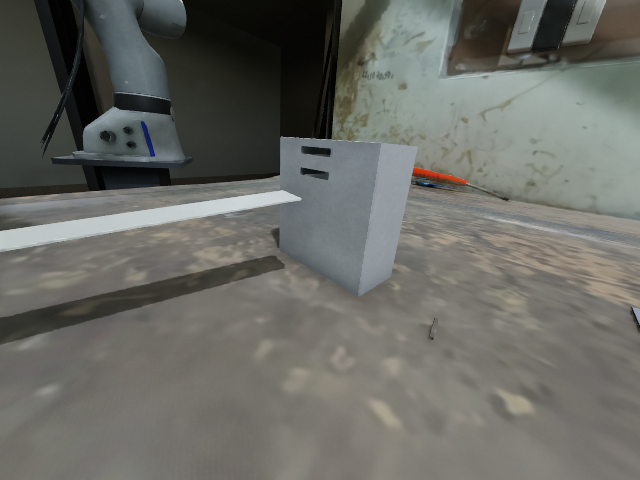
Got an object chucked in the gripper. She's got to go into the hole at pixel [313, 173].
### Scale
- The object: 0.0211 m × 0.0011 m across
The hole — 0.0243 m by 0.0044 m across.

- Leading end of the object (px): (291, 194)
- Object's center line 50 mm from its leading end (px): (187, 211)
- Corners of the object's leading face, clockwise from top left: (282, 190), (301, 198), (301, 200), (283, 192)
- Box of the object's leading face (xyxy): [282, 190, 301, 200]
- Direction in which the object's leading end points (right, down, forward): [0.82, -0.24, 0.51]
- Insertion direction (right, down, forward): [0.71, -0.22, 0.67]
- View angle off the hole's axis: 46.7°
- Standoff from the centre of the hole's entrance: 21 mm
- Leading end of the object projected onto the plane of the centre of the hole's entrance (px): (319, 191)
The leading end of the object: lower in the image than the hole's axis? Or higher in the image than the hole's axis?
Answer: Lower
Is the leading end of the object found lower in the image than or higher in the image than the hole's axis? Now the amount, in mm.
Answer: Lower, 11 mm
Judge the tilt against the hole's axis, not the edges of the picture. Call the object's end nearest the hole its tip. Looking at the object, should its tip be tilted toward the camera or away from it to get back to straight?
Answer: away
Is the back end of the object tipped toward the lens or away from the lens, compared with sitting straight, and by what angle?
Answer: Away from the lens, 10.9°
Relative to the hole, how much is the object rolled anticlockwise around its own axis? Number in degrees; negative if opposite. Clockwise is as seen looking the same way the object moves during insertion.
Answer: 0.5
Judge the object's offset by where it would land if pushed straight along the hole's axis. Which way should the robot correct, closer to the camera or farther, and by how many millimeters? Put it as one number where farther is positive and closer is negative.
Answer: +4 mm
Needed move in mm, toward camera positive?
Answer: -4 mm
